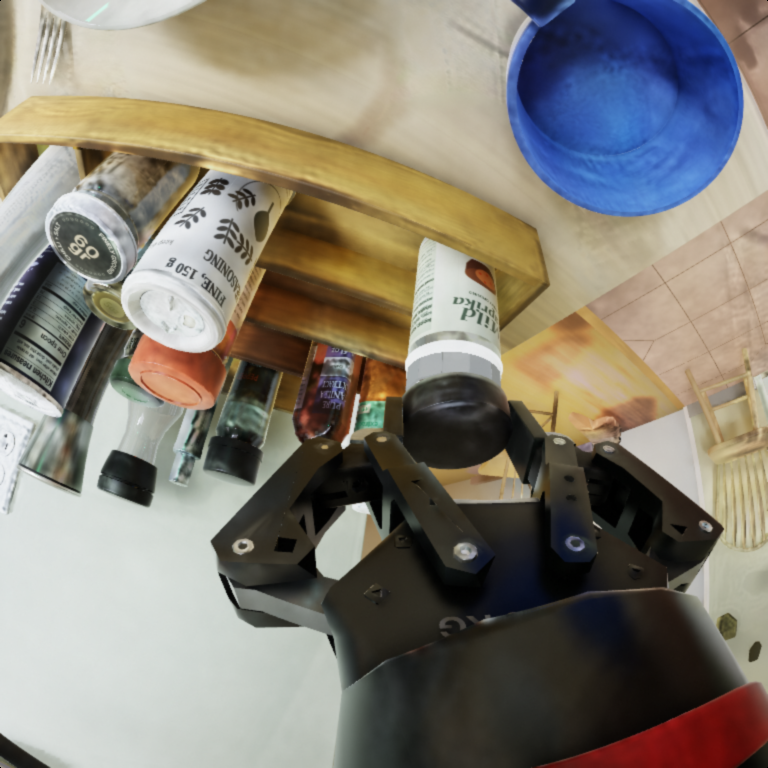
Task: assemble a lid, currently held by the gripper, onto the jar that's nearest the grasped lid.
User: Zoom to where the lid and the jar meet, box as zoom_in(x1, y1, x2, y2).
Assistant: zoom_in(380, 310, 570, 500)
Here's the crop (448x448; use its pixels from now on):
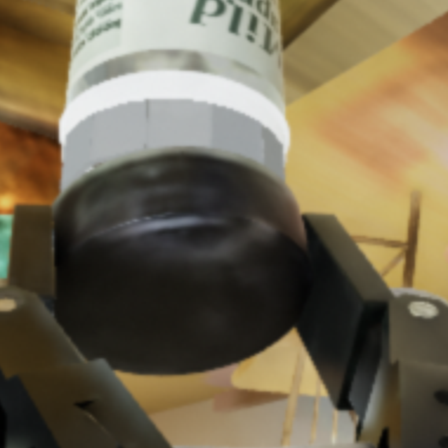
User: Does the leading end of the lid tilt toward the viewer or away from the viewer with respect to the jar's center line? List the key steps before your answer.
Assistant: If it were straight, the lid would be seen about 64° from end-on
It's seen about 50° from end-on
Its back end leans 64 - 50 = 14° toward the viewer, so its leading end points away from the viewer
Final answer: Away
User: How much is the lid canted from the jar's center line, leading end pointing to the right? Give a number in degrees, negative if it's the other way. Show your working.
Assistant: Leading end at [172, 240]
10 mm back along its center line: [176, 280]
If it were straight, that would be at [169, 287]
The difference has a component of 6.3 px to the right
At about 5.27 px/mm, that's 6.3 / 5.27 = 1.2 mm
Its back end leans asin(1.2 / 10) = 7° that way, so its leading end points to the left
Final answer: -7
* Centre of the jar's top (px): [171, 207]
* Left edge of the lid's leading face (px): [40, 246]
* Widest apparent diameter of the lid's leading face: 262 px
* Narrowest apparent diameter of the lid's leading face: 169 px
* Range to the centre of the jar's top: 17.7 cm
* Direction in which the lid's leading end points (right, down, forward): [0.04, -0.71, 0.70]
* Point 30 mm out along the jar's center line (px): [164, 350]
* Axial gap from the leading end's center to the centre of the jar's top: 7.5 mm
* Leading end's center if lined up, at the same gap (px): [170, 240]
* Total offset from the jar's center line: 0.5 mm
